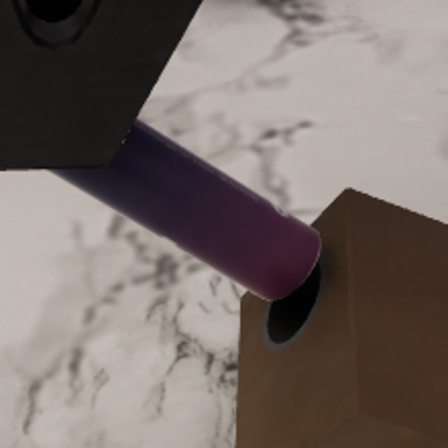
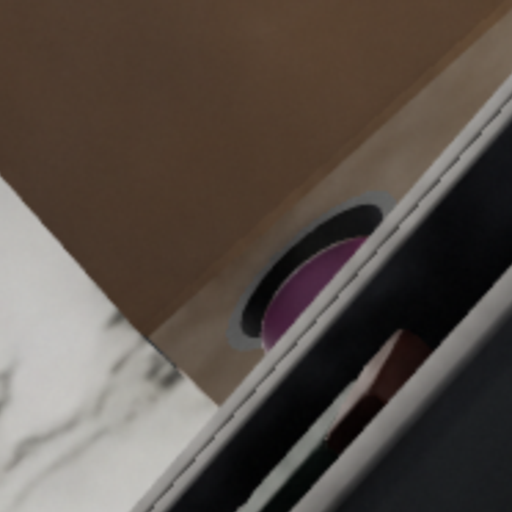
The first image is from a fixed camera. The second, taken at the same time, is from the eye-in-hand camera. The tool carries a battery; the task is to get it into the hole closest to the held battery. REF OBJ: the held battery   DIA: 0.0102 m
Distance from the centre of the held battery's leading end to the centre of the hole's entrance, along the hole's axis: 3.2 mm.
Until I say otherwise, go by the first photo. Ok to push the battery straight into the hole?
Not yet. Tilt the battery's tail end 10° down in the image and 6° farther from the camera, pivoting on its leading end. Move the battery 3.9 mm down in the image and 2.9 mm farther from the camera. Then push it straight in.
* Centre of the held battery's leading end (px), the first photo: [293, 267]
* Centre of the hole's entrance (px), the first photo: [293, 300]
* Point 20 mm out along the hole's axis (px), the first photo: [151, 249]
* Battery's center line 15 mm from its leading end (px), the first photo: [198, 209]
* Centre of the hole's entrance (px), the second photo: [312, 271]
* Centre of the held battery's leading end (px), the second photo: [323, 292]
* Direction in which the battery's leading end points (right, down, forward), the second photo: [-0.57, -0.68, 0.46]
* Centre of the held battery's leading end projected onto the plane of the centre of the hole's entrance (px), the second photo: [290, 256]
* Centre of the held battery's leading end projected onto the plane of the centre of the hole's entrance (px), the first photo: [316, 275]
